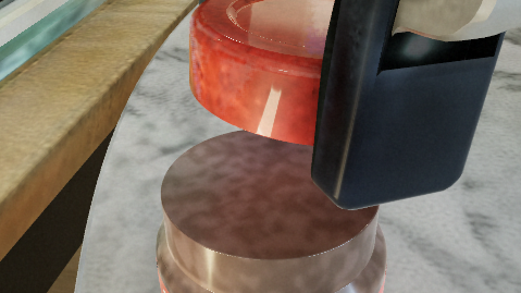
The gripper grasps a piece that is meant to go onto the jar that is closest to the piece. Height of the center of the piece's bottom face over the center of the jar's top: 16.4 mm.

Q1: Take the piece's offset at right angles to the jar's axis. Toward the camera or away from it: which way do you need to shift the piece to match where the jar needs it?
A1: Toward

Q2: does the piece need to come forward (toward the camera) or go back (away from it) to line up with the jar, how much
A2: forward, 8 mm

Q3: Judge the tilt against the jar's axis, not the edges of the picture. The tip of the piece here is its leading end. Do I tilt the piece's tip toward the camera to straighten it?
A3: No.

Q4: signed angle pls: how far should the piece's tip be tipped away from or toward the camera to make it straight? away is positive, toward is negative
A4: +3.1°

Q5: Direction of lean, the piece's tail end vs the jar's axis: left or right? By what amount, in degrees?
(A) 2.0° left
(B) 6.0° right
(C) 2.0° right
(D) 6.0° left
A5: B

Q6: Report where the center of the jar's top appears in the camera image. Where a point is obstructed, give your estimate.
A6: (266, 183)

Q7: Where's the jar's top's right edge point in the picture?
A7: (380, 186)

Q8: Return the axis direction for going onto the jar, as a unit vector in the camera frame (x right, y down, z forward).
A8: [0.11, 0.85, 0.52]

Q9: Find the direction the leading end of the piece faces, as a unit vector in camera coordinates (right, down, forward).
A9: [0.00, 0.87, 0.50]

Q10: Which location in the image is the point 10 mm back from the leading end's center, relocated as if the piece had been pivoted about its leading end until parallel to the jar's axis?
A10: (313, 32)

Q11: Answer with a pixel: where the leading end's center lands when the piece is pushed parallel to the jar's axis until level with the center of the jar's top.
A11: (308, 160)

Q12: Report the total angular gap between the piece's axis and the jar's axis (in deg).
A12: 6.7
